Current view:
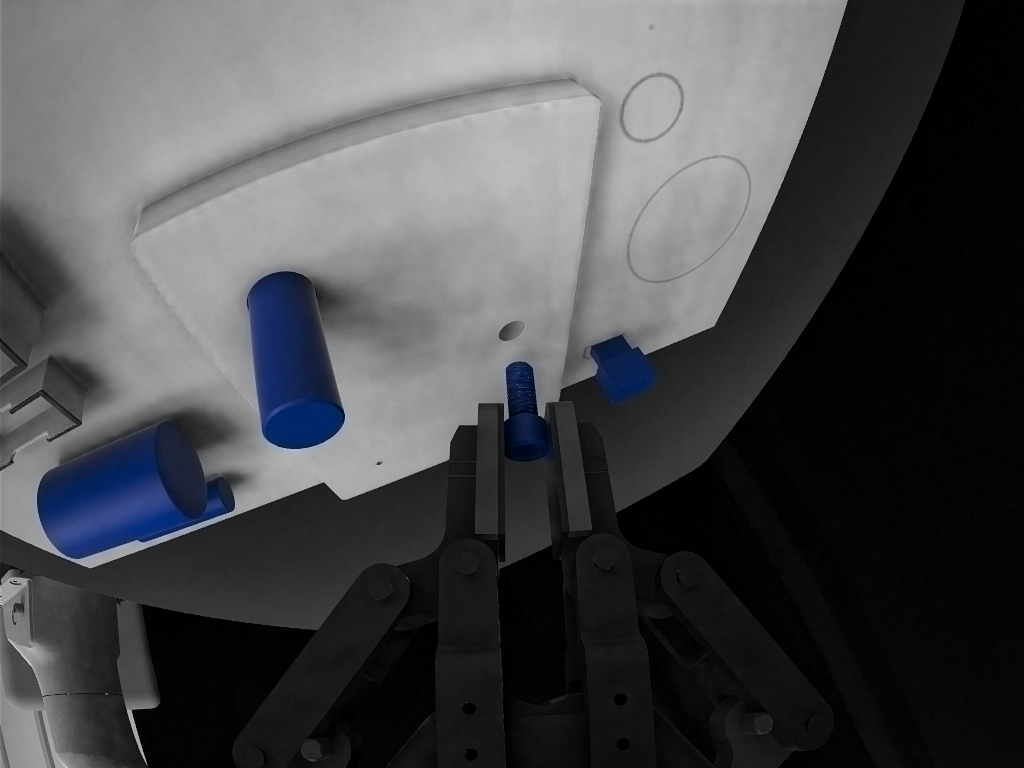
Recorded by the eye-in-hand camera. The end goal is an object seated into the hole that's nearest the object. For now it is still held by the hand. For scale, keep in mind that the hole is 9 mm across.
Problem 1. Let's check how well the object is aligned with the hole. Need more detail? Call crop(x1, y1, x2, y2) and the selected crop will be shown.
crop(430, 250, 640, 460)
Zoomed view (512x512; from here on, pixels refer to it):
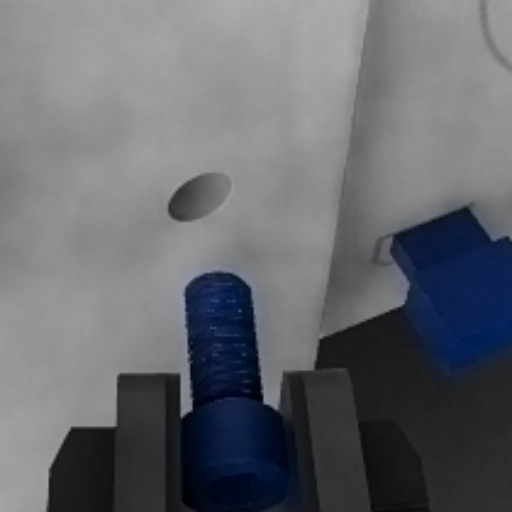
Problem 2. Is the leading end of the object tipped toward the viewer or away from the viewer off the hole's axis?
Away
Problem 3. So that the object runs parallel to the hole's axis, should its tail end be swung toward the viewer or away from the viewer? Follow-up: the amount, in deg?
12° away
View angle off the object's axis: 51°
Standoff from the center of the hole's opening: 14 mm
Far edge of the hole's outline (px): (210, 215)
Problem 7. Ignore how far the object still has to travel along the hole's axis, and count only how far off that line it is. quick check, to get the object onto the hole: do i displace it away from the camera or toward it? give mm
away from the camera, 2 mm
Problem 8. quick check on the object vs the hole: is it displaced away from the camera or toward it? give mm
toward the camera, 2 mm
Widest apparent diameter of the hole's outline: 69 px
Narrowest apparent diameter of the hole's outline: 39 px
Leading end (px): (217, 291)
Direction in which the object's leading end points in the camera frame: [-0.06, -0.79, 0.61]
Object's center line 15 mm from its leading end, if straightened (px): (272, 389)
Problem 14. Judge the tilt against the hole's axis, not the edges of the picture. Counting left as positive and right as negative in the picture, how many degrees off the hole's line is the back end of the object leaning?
18°
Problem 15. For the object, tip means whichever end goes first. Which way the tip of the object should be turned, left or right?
It should be turned to the left.
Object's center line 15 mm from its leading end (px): (226, 392)
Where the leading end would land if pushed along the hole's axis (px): (170, 207)
